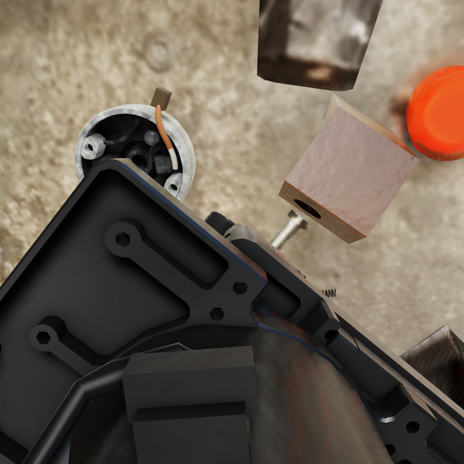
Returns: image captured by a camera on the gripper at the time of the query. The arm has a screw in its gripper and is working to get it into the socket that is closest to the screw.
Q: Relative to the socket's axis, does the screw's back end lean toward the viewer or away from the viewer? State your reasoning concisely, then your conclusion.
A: If it were straight, the screw would be seen about 77° from end-on
It's seen about 92° from end-on
Its back end leans 92 - 77 = 15° away from the viewer, so its leading end points toward the viewer
Answer: Away
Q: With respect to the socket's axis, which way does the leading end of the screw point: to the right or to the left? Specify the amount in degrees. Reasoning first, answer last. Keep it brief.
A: Leading end at [301, 217]
10 mm back along its center line: [284, 236]
If it were straight, that would be at [286, 238]
The difference has a component of 3.1 px to the left
At about 2.61 px/mm, that's 3.1 / 2.61 = 1.2 mm
Its back end leans asin(1.2 / 10) = 7° that way, so its leading end points to the right
Answer: Right, 7 degrees
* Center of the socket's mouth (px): [307, 208]
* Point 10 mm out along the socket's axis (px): [292, 229]
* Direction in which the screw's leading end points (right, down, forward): [0.65, -0.74, -0.17]
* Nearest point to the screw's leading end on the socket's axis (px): [301, 217]
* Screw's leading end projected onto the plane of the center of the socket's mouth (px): [307, 208]
